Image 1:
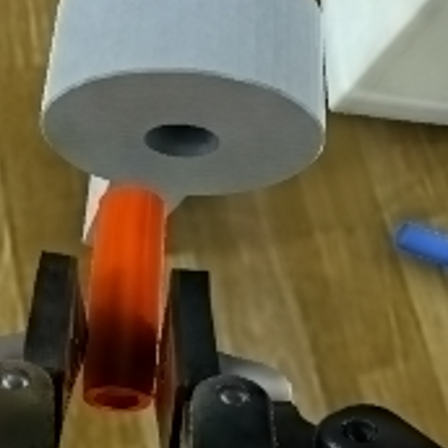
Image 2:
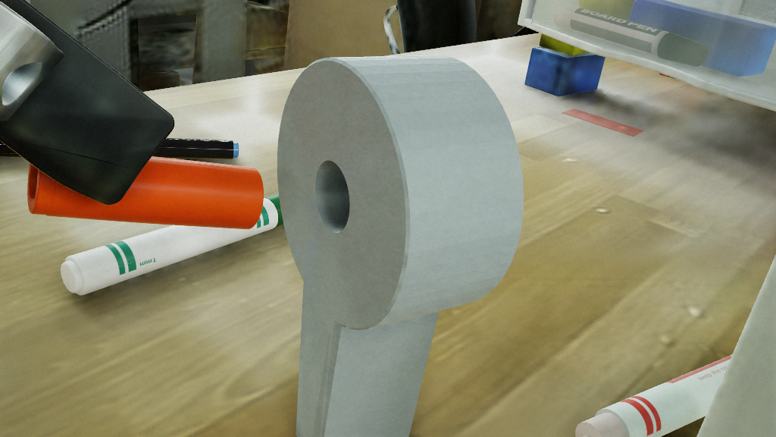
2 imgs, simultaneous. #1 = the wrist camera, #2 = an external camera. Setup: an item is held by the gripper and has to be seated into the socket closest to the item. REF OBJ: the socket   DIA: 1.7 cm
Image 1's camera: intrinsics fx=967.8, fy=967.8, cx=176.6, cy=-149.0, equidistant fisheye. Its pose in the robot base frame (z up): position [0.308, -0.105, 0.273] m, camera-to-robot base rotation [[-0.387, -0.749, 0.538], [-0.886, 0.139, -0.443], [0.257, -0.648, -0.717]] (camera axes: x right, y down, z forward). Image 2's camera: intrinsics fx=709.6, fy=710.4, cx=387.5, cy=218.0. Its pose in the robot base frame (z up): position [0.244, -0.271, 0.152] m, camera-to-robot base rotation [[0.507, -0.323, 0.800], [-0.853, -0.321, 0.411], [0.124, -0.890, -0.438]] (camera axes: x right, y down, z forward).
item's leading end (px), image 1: [132, 205]
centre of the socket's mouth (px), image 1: [181, 141]
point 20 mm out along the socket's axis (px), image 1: [175, 224]
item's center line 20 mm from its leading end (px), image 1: [125, 284]
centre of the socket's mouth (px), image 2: [331, 196]
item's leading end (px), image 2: [250, 198]
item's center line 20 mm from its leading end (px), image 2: [165, 191]
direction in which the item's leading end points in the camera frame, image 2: [0.81, 0.06, 0.58]
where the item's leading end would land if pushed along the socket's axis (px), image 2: [313, 190]
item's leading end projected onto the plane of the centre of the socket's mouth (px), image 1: [138, 138]
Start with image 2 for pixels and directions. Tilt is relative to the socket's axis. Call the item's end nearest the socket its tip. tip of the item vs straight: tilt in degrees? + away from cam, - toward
+4°
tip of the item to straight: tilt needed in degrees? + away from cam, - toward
-4°
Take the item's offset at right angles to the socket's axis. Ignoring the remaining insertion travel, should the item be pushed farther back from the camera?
No.
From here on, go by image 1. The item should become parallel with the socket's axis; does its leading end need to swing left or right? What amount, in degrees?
1 degree right
